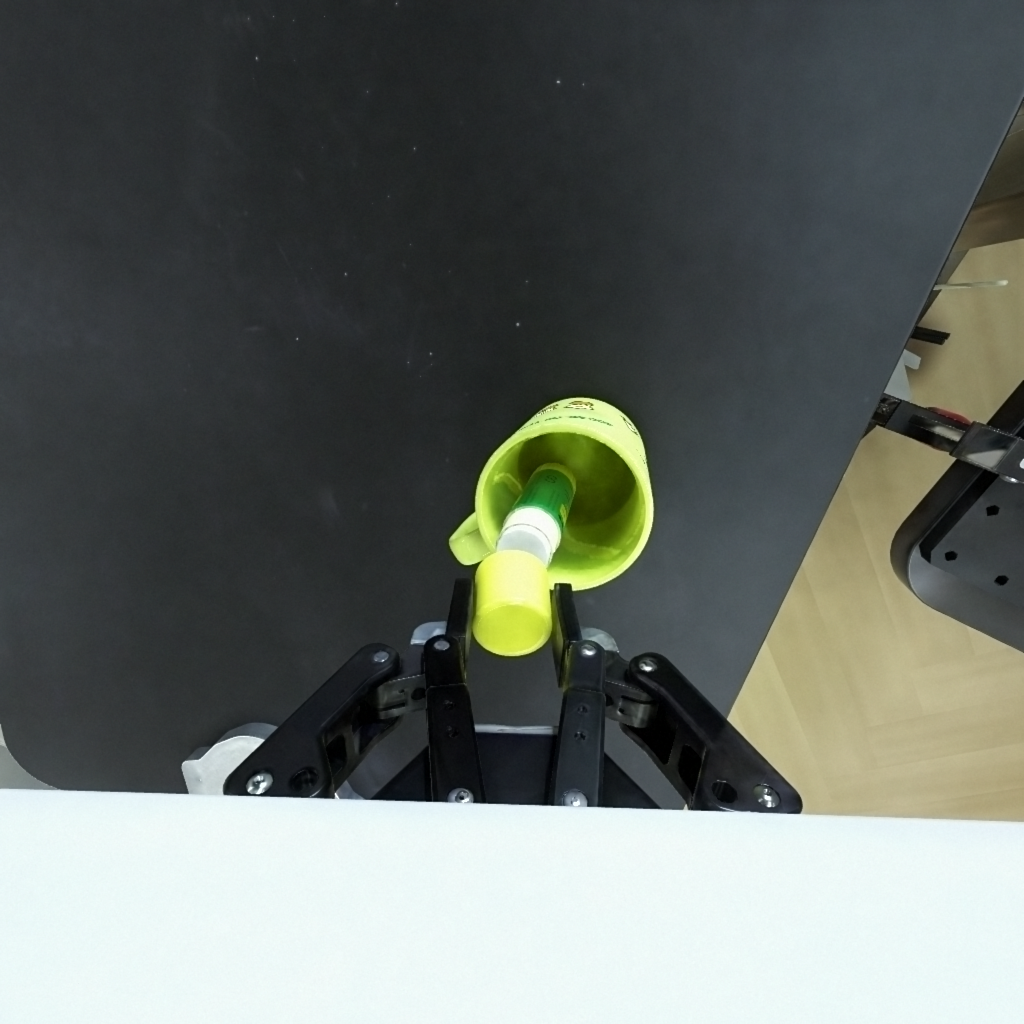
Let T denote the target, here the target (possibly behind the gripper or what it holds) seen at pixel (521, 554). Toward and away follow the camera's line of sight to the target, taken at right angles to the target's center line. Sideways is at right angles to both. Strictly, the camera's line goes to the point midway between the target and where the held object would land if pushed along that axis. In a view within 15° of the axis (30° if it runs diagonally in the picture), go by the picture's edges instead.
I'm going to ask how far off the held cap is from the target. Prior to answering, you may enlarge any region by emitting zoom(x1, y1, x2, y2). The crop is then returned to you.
zoom(420, 450, 600, 630)
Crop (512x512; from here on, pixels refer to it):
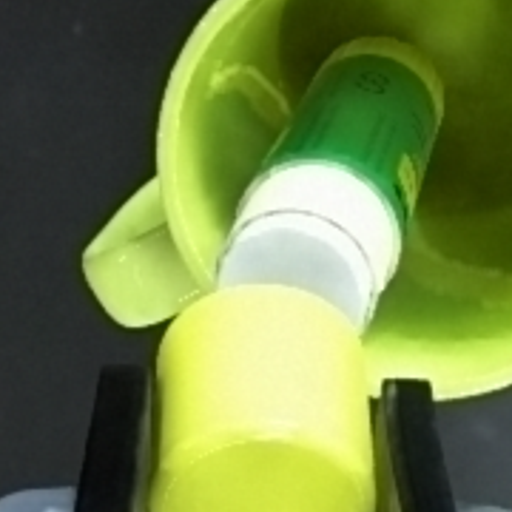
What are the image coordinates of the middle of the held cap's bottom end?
(261, 365)
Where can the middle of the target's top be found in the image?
(289, 298)
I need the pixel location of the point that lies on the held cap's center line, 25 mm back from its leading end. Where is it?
(261, 488)
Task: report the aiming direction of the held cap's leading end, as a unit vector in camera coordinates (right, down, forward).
[-0.01, -0.55, 0.84]
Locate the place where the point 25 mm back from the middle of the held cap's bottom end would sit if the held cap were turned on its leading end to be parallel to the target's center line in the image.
(222, 452)
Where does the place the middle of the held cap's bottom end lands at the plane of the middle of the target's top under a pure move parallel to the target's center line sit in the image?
(286, 308)
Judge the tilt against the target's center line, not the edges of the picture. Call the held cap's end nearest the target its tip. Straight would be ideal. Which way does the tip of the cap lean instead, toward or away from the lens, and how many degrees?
Toward the lens, 8°
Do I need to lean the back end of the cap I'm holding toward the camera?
Yes.
